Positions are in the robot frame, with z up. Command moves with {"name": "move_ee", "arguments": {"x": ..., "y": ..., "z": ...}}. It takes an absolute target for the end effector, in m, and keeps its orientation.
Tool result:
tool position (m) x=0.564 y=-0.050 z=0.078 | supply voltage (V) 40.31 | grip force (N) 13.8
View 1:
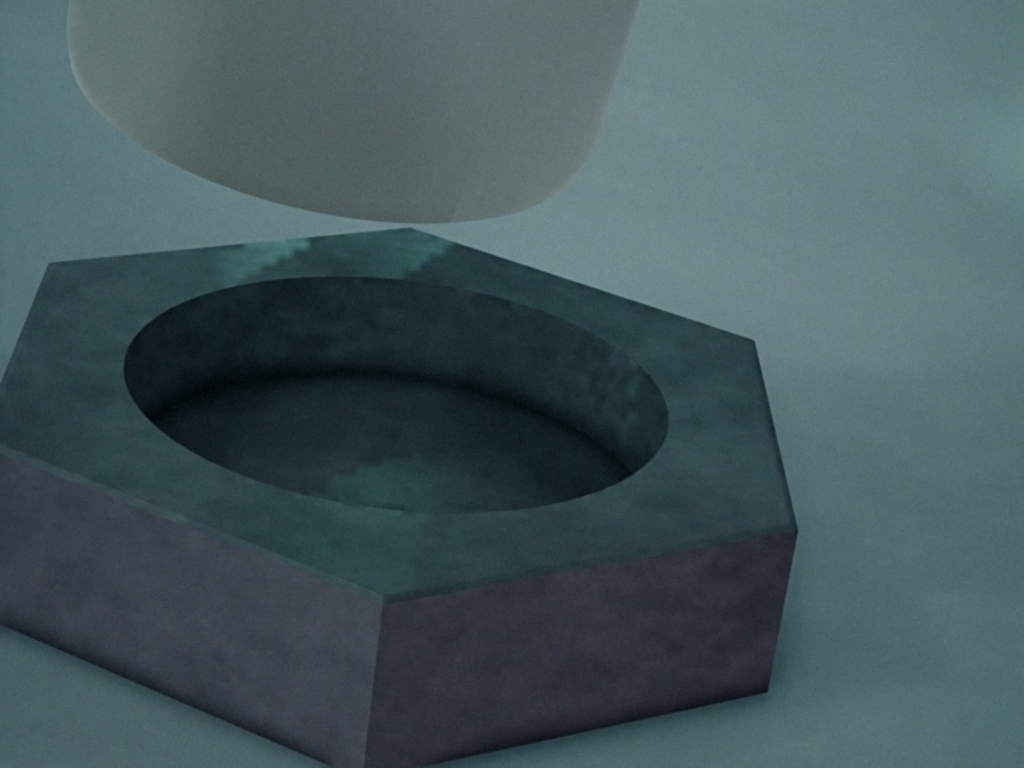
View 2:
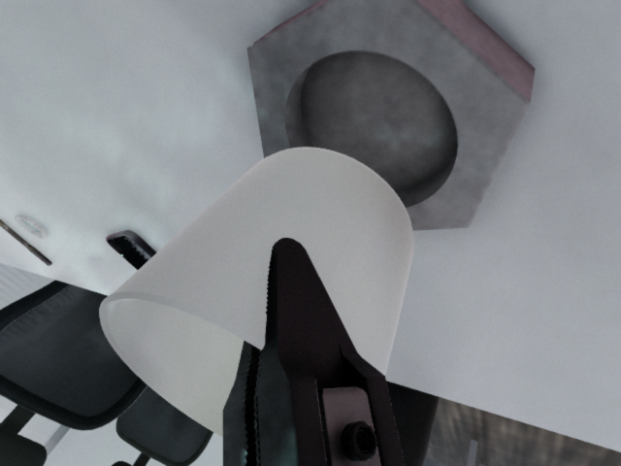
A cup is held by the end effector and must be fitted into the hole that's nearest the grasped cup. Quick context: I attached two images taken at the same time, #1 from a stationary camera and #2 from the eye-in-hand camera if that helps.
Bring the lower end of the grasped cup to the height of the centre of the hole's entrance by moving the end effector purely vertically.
{"name": "move_ee", "arguments": {"x": 0.564, "y": -0.050, "z": 0.040}}

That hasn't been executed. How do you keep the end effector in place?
{"name": "move_ee", "arguments": {"x": 0.564, "y": -0.050, "z": 0.078}}
